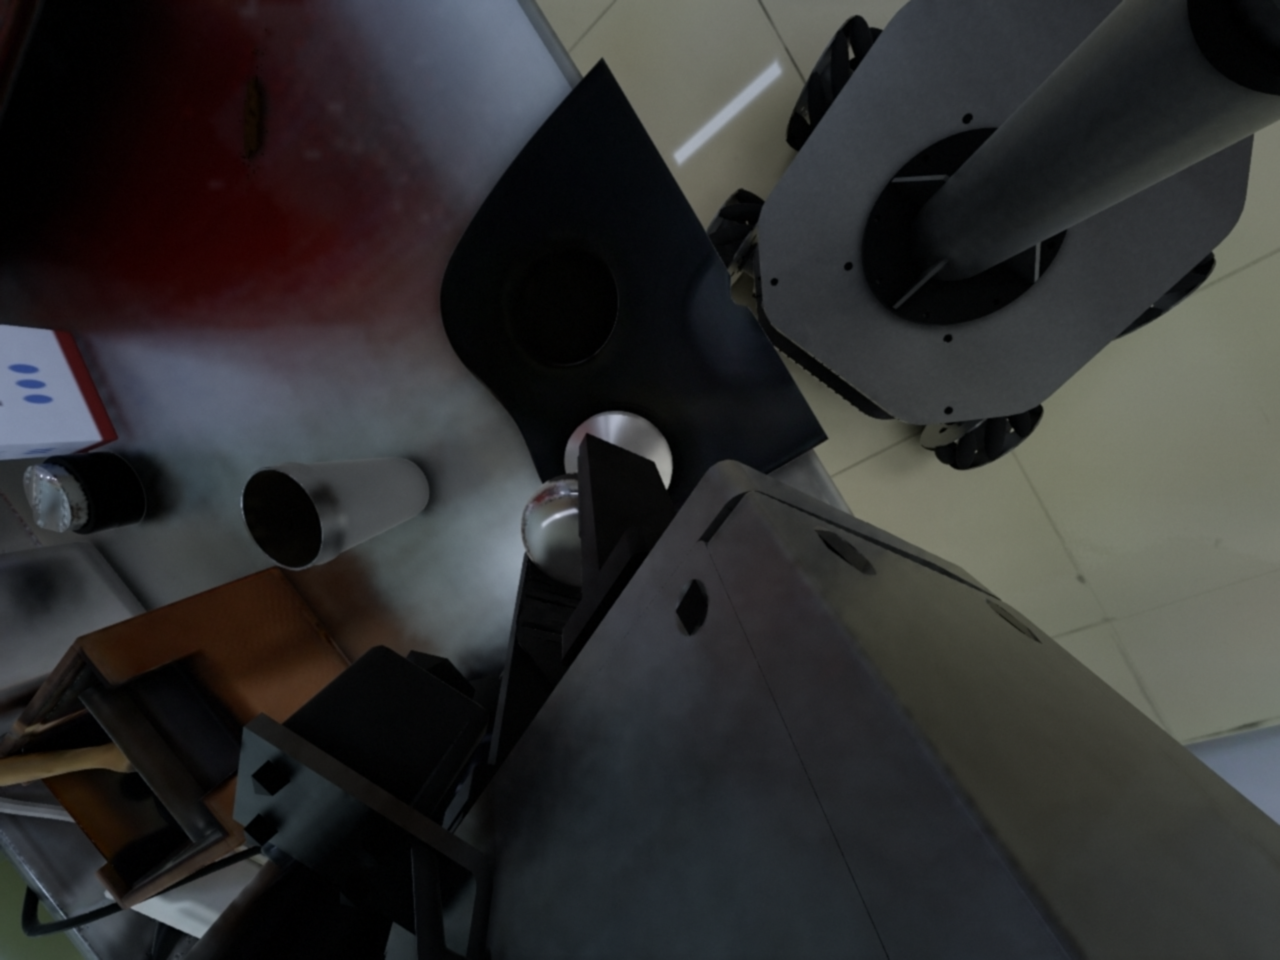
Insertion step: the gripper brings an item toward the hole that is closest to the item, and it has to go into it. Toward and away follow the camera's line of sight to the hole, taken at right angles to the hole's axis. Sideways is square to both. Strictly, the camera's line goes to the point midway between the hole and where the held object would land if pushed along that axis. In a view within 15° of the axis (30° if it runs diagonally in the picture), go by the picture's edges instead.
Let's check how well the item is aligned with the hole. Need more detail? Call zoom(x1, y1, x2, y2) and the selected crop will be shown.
zoom(430, 340, 720, 630)
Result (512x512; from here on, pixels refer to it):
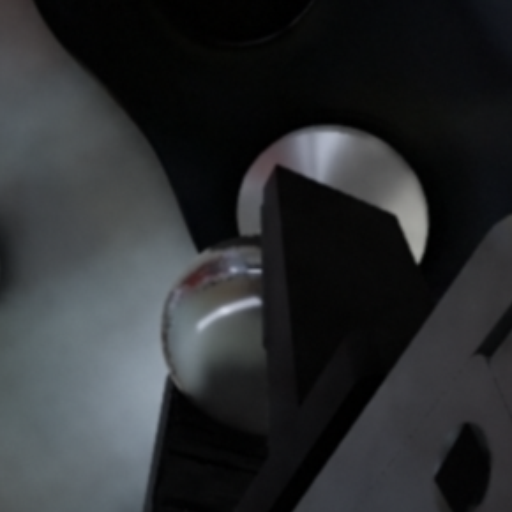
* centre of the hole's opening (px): (341, 215)
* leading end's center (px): (333, 218)
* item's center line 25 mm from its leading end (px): (316, 248)
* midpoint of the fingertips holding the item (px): (275, 303)
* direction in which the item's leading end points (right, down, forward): [0.14, -0.37, 0.92]
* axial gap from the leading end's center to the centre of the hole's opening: 9 mm
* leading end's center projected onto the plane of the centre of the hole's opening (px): (341, 213)
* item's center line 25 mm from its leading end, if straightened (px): (307, 233)
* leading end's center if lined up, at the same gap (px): (333, 219)
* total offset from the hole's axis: 0 mm
